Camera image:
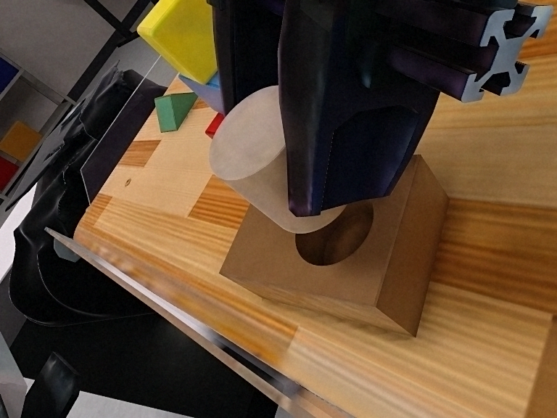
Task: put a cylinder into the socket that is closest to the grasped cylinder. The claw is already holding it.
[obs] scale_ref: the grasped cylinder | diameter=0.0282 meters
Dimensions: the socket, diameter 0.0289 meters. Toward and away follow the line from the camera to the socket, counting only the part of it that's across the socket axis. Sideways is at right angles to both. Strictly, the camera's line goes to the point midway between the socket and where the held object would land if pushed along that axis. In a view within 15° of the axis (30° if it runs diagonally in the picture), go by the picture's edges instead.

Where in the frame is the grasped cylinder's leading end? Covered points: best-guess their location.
(312, 191)
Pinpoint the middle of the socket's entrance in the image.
(332, 224)
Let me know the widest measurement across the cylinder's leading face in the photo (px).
96 px
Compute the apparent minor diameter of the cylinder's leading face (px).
68 px
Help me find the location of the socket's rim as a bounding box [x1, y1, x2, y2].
[295, 185, 373, 265]
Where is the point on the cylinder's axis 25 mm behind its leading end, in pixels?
(262, 141)
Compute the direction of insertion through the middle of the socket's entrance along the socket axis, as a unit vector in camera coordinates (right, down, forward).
[0.61, 0.50, 0.62]
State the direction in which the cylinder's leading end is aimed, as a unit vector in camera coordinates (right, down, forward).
[0.56, 0.46, 0.69]
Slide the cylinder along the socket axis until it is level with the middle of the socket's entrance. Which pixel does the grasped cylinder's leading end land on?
(338, 215)
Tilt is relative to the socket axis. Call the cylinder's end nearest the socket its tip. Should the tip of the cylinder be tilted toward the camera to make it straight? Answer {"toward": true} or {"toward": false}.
{"toward": true}
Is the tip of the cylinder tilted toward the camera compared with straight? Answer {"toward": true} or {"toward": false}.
{"toward": false}
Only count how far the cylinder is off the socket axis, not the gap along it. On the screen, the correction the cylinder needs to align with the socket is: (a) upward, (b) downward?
(b) downward
